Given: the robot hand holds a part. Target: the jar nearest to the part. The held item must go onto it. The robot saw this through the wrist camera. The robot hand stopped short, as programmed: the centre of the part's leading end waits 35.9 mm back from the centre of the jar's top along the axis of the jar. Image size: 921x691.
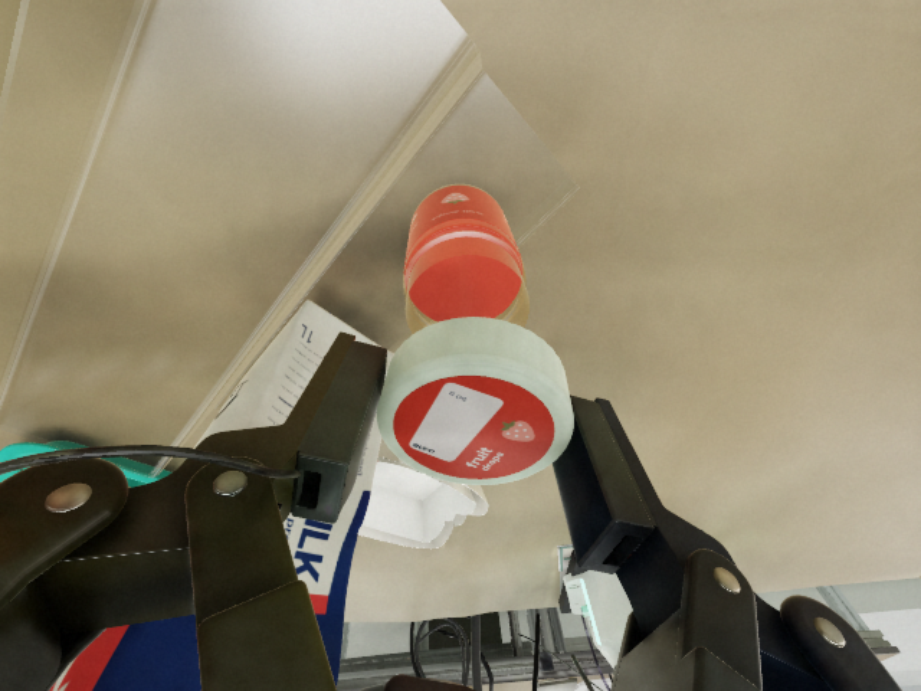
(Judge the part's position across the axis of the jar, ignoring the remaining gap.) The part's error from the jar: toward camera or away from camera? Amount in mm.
Away from camera, 4 mm.
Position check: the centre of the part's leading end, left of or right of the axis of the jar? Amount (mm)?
Left, 1 mm
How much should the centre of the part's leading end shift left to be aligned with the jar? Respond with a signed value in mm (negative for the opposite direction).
-1
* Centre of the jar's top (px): (467, 313)
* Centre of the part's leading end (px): (475, 388)
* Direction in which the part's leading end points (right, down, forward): [0.06, -0.63, 0.78]
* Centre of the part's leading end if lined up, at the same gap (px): (476, 378)
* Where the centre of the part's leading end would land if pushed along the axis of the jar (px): (467, 322)
